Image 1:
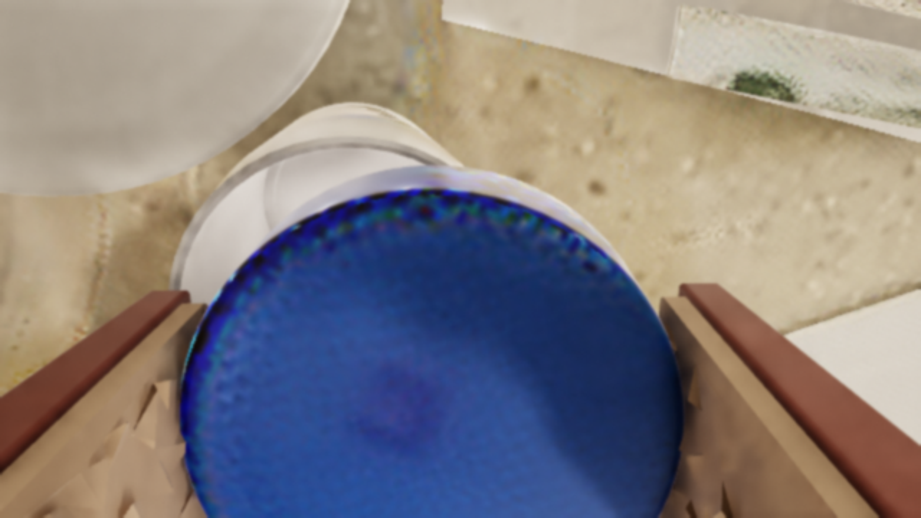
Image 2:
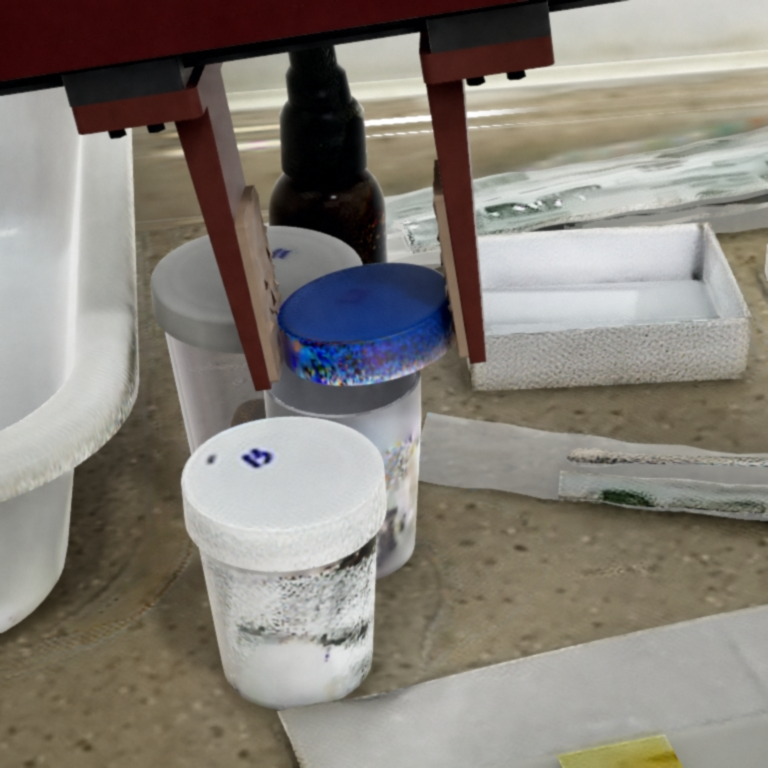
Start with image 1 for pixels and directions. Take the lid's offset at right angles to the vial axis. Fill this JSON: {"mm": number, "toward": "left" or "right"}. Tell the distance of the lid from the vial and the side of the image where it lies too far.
{"mm": 7, "toward": "right"}
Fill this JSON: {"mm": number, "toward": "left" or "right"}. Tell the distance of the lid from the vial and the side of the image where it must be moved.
{"mm": 7, "toward": "left"}
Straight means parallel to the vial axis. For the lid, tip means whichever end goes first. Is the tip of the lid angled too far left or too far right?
Too far right
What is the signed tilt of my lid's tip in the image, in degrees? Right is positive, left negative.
7°
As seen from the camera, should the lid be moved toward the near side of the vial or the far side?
near
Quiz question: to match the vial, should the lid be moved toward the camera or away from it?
Toward it
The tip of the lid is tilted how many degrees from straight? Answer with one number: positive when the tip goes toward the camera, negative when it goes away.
-2°
